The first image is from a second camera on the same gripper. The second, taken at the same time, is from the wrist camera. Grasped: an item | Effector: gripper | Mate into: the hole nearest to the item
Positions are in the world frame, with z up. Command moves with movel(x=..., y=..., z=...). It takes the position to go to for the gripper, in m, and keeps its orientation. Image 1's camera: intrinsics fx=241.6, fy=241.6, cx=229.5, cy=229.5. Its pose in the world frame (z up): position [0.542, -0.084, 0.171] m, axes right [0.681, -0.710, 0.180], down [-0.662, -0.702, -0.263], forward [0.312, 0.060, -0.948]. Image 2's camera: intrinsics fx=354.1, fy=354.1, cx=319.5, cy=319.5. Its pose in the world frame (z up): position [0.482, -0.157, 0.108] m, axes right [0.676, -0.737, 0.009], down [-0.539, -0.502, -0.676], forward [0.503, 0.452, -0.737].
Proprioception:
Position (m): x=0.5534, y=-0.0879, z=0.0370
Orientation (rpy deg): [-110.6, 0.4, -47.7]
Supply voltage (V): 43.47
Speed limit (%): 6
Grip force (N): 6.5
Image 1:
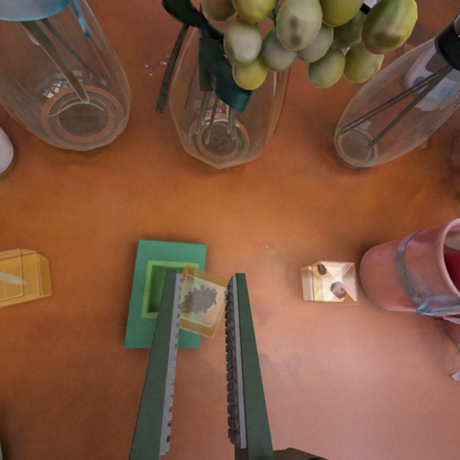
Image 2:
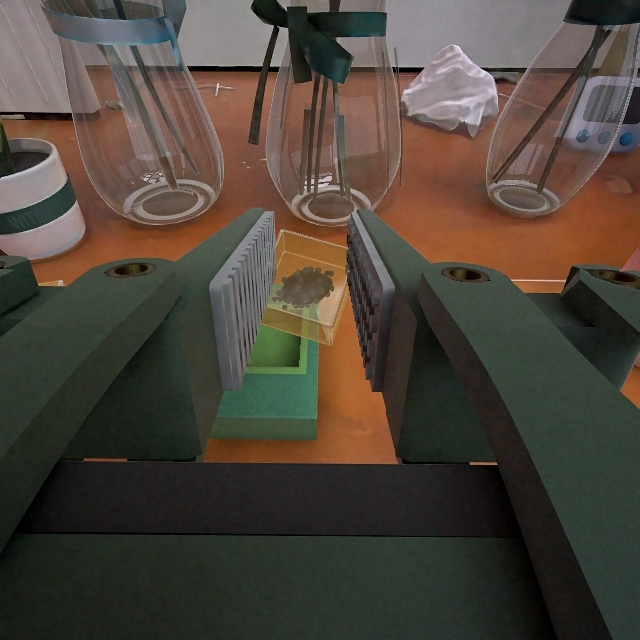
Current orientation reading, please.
[-110.6, 0.4, -47.7]

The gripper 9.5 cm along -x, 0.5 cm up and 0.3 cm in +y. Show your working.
Now at x=0.5534, y=-0.0879, z=0.0370
Move by x=-0.0950, y=0.0030, z=0.0050
x: 0.5534 - 0.0950 = 0.4584
y: -0.0879 + 0.0030 = -0.0849
z: 0.0370 + 0.0050 = 0.0420
=> movel(x=0.4584, y=-0.0849, z=0.0420)

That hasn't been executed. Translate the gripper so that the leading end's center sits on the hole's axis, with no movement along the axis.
movel(x=0.5445, y=-0.0715, z=0.0370)
